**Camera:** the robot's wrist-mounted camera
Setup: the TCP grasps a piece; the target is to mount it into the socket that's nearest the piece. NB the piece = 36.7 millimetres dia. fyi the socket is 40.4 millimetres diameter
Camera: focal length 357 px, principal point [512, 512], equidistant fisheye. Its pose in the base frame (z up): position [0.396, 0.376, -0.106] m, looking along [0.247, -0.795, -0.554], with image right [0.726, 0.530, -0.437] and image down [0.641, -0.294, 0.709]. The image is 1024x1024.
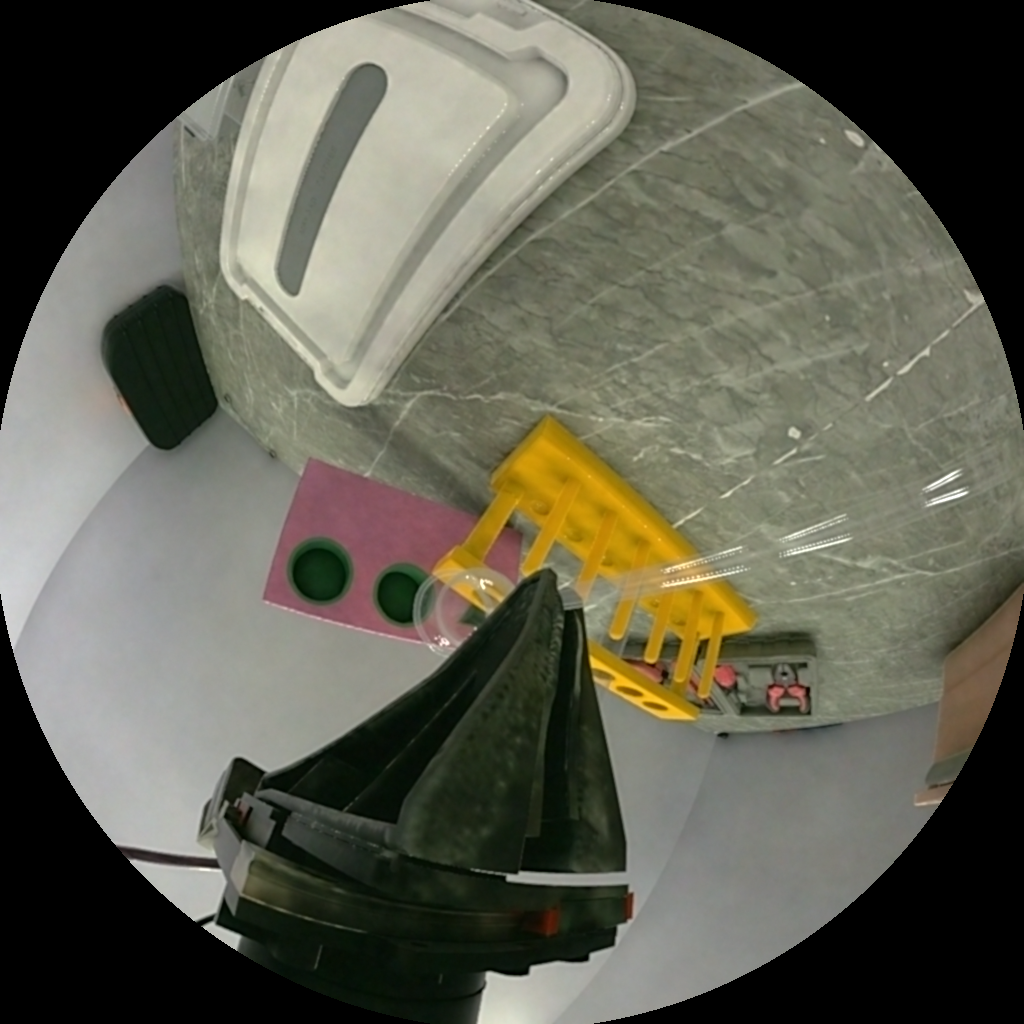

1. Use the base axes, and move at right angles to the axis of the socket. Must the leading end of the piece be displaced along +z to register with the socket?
no
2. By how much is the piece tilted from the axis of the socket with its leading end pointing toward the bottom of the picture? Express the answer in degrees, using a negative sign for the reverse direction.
1.2
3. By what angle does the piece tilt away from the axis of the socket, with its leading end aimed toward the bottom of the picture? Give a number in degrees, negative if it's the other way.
1.2
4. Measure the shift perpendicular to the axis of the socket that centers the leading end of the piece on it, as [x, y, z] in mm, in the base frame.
[-2.6, 0.0, -19.5]
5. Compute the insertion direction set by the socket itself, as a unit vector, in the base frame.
[0.00, -1.00, 0.00]
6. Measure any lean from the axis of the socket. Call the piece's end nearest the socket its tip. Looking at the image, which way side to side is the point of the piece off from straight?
Left
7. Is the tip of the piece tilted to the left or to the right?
The tip is tilted to the left.
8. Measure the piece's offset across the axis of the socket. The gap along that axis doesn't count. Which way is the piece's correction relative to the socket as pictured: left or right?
Right
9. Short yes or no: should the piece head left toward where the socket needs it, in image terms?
No
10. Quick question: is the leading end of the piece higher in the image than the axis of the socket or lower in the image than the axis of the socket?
lower
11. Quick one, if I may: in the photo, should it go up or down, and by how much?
Up, 18.0 mm
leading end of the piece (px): [454, 613]
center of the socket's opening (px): [404, 595]
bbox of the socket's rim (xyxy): [376, 566, 431, 623]
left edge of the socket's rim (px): [376, 591]
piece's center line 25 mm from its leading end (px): [489, 609]
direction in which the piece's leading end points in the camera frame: [-0.63, 0.29, 0.72]
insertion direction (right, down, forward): [-0.53, 0.29, 0.80]
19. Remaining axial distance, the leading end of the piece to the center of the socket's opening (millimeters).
Unclear from this far: probably 97 to 123 mm. A closer look would settle it.
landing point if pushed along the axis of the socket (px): [392, 619]
